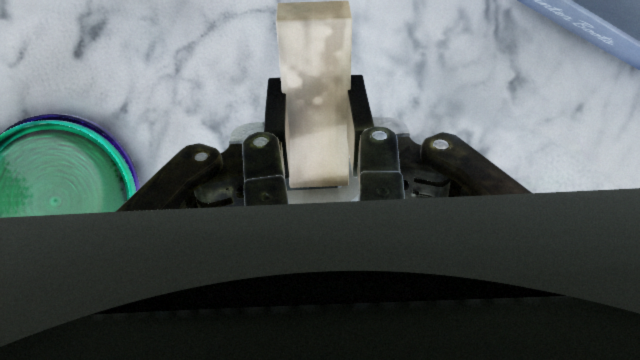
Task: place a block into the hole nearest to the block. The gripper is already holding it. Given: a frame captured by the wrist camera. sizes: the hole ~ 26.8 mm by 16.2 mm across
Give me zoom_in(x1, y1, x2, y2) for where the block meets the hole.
zoom_in(160, 0, 470, 310)
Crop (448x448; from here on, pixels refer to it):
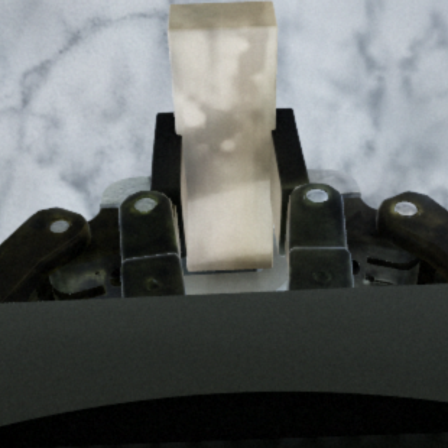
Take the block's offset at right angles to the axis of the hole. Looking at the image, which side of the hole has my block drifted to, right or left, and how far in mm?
Right, 4.0 mm
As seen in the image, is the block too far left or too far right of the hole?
Too far right
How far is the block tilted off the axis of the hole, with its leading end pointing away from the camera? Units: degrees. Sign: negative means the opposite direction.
5
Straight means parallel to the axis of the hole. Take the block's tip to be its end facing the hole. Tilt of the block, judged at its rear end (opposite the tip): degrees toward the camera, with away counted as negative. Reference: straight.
5°
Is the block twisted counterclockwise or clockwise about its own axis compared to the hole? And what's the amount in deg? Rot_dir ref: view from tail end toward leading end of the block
2° clockwise
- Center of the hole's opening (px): (216, 257)
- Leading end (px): (229, 254)
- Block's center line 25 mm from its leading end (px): (227, 187)
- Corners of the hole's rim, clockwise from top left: (172, 244), (257, 239), (262, 271), (172, 276)
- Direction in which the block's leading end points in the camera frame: [0.02, 0.74, 0.67]
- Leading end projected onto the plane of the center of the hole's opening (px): (229, 257)
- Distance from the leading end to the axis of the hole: 4.1 mm
